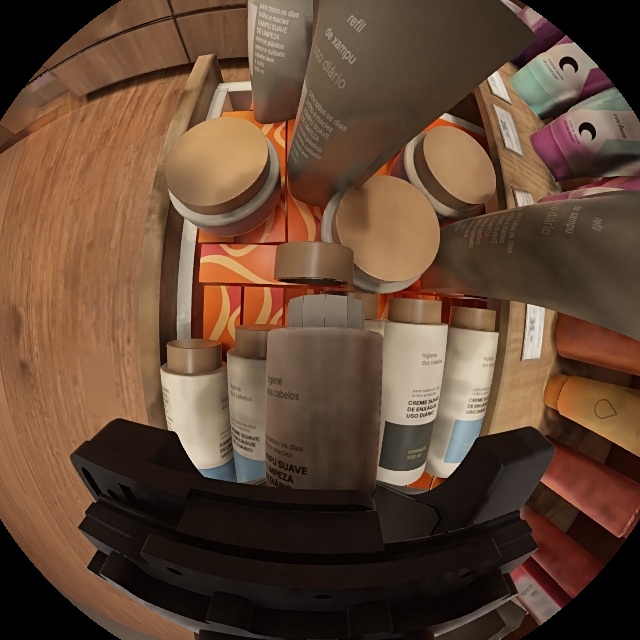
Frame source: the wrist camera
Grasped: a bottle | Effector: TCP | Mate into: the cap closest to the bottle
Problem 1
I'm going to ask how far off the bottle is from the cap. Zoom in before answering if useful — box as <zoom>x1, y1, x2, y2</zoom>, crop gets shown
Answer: <zoom>170, 240, 540, 610</zoom>
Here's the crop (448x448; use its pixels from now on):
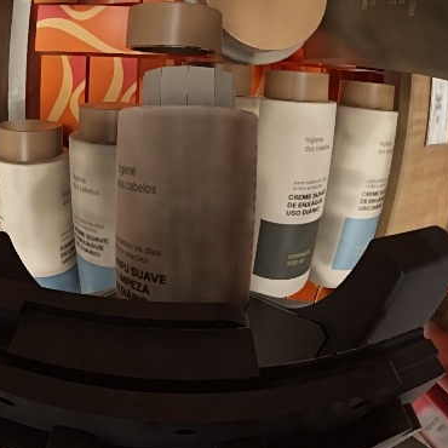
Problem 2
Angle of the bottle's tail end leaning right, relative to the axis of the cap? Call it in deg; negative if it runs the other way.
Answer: 1
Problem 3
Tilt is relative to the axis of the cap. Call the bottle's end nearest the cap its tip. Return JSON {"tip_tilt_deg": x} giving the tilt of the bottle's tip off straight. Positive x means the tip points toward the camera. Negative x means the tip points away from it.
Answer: {"tip_tilt_deg": -13}
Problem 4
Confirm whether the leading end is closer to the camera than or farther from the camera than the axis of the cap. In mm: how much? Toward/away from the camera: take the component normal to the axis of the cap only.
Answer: Can't tell exactly from this view: probably between 27.0 mm closer and 1.0 mm farther. I'd look again from closer, or from another side.
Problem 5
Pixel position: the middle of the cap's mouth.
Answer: [173, 51]
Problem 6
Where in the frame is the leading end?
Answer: [189, 77]
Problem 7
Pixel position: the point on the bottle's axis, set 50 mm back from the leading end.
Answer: [185, 195]
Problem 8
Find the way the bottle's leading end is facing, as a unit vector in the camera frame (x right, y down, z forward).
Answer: [0.03, -0.99, 0.16]
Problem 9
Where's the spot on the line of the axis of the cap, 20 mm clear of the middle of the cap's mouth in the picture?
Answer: [171, 93]
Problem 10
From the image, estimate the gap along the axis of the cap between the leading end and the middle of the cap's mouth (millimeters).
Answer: 12.2 mm
